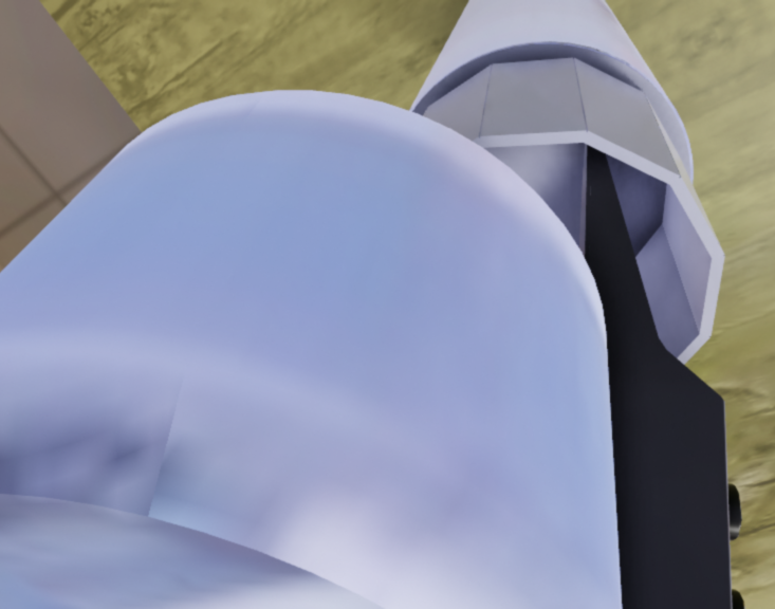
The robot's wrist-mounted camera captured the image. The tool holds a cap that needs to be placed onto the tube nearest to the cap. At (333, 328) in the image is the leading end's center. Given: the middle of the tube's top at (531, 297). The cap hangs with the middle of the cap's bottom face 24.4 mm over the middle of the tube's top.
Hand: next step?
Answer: Tilt the cap's back end 7° nearer to the camera, pivoting on its leading end. Shift the cap 21.4 mm to the right and 7.8 mm further from the camera. Then push it straight on.
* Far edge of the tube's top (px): (499, 422)
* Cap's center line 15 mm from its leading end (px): (288, 447)
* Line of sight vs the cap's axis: 45°
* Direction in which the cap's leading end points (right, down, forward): [0.22, -0.64, 0.73]
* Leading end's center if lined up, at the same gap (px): (532, 426)
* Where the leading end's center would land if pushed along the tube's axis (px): (377, 219)
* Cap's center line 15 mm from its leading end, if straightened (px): (291, 433)
